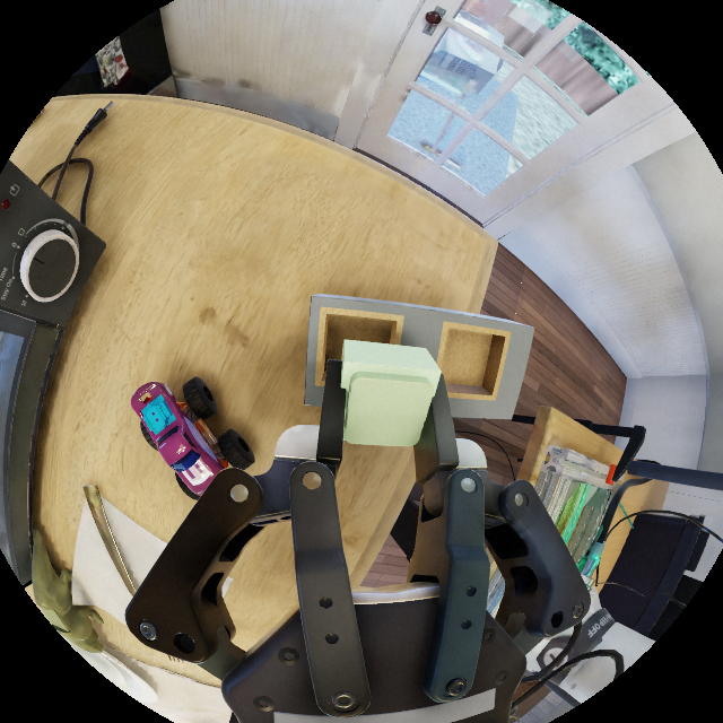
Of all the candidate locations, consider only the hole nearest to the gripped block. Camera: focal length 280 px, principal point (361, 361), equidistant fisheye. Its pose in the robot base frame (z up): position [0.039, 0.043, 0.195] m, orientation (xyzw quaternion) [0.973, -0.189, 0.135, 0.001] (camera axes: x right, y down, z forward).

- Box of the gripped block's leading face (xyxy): [336, 339, 426, 414]
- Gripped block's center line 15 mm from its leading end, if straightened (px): (383, 394)
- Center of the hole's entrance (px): (358, 351)
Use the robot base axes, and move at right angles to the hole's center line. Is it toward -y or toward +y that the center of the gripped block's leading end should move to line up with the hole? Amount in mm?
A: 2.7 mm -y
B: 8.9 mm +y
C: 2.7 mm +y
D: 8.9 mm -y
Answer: B
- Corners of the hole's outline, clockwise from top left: (326, 313), (397, 321), (388, 387), (320, 380)
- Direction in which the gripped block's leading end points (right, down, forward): [-0.06, -0.43, 0.90]
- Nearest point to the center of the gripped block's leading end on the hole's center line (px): (358, 364)
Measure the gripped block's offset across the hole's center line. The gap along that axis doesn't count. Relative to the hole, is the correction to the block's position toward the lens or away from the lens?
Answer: Toward the lens
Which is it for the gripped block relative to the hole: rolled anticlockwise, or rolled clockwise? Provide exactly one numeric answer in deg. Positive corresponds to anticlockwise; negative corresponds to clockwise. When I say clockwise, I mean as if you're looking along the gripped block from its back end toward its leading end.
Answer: -1
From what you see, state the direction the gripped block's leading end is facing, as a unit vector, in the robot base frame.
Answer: [0.35, 0.37, -0.86]
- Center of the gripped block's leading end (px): (379, 380)
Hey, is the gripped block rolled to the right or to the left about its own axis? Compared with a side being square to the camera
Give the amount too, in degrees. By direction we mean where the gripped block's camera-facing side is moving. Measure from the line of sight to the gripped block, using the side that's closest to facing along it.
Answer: 21° right
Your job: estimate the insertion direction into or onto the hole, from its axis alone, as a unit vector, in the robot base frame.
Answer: [0.33, 0.21, -0.92]
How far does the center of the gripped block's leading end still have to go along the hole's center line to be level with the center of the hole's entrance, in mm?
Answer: Unclear from nearly end-on: about 12 to 26 mm. A side view would help.
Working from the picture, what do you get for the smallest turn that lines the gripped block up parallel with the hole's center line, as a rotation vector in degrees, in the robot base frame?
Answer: [-9, 2, -3]
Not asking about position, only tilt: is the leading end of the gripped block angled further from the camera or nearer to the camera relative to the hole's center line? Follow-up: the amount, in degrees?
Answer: 10° nearer
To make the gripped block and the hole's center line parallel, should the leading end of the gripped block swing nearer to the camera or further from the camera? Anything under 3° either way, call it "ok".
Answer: Further
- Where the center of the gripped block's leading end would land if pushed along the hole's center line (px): (375, 364)
